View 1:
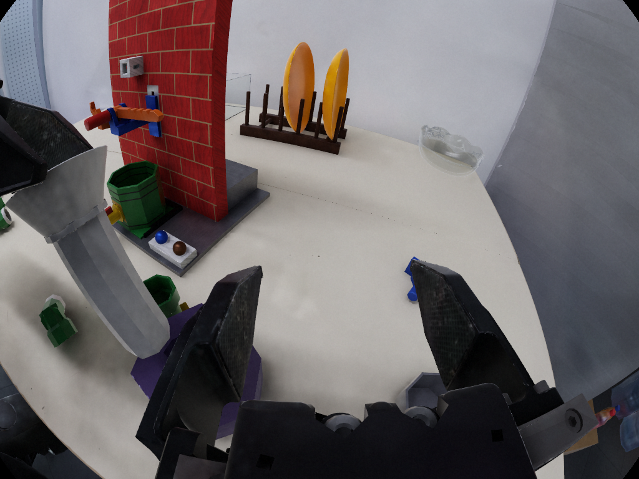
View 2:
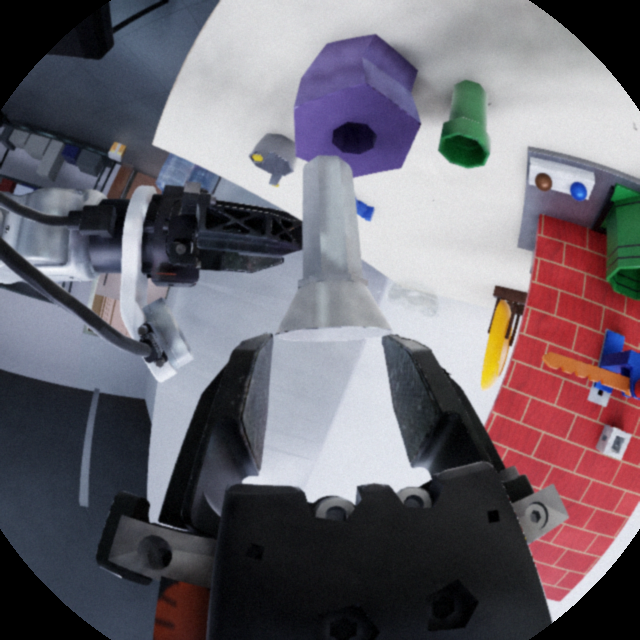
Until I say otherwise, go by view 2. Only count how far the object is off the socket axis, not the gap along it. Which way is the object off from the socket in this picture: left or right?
left
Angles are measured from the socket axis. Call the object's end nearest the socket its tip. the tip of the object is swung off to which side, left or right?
left
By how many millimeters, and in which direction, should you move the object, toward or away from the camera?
2.5 mm away from the camera
